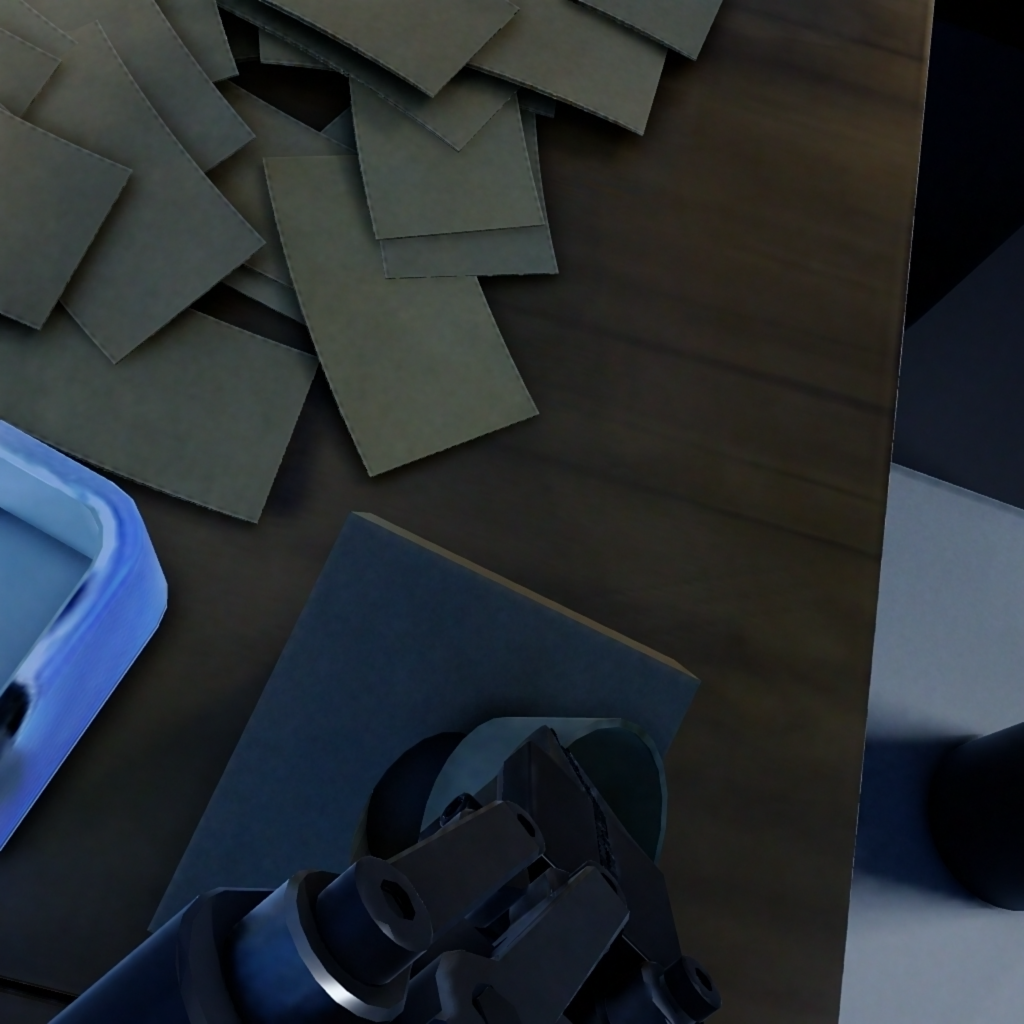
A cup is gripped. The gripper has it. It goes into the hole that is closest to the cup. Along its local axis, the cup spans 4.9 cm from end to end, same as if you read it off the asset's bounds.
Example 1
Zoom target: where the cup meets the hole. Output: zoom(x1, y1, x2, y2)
zoom(260, 530, 720, 990)
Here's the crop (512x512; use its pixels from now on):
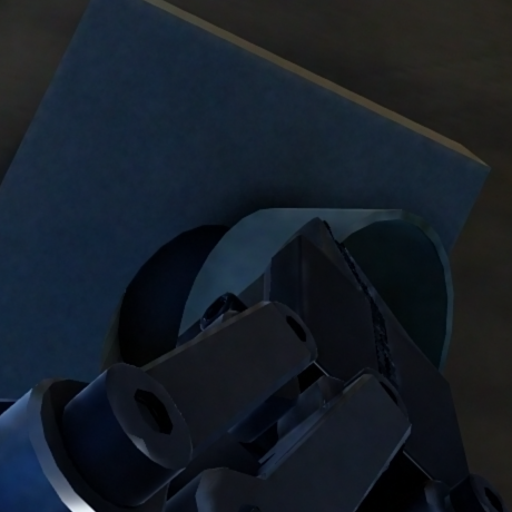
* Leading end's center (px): [243, 308]
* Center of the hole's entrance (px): [181, 332]
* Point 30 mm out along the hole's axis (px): [168, 383]
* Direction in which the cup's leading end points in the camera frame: [-0.35, 0.09, 0.93]
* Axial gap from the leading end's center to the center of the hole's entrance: 11.3 mm
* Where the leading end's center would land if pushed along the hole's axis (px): [244, 293]
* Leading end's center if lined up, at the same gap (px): [176, 350]
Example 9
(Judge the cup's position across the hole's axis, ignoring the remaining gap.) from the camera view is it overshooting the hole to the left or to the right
to the right
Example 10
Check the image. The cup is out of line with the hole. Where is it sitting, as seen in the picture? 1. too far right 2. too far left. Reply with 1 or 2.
1
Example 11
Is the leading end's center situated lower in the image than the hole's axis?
No
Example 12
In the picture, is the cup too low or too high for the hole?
It's too high in the picture.
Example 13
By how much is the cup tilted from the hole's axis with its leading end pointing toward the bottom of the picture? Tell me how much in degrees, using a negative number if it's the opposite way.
4
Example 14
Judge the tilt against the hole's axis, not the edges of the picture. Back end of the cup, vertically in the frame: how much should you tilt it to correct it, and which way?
4°, down
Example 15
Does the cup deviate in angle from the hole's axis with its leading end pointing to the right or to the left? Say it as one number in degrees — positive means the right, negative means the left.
-20
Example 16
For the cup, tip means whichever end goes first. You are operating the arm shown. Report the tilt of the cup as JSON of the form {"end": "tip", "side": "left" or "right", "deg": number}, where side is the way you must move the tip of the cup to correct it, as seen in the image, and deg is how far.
{"end": "tip", "side": "right", "deg": 20}
